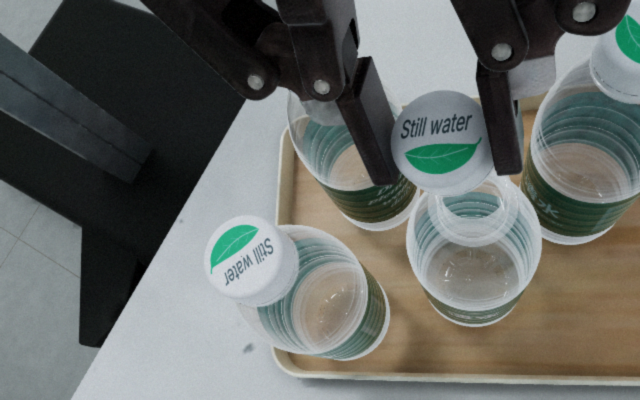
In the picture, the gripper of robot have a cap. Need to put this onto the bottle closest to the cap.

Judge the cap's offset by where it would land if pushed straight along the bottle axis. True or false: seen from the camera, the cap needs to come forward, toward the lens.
True
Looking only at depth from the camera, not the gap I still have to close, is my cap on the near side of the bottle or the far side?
It's on the far side.
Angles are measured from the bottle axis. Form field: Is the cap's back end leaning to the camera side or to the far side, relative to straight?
The back end leans 10° to the camera side.
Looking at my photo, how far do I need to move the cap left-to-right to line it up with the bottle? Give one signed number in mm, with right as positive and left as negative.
+7.0 mm
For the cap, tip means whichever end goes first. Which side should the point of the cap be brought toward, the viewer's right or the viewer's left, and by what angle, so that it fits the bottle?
The viewer's left, 11°
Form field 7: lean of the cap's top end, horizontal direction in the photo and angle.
Left, 11°
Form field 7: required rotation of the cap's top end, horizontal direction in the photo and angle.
Right, 11°
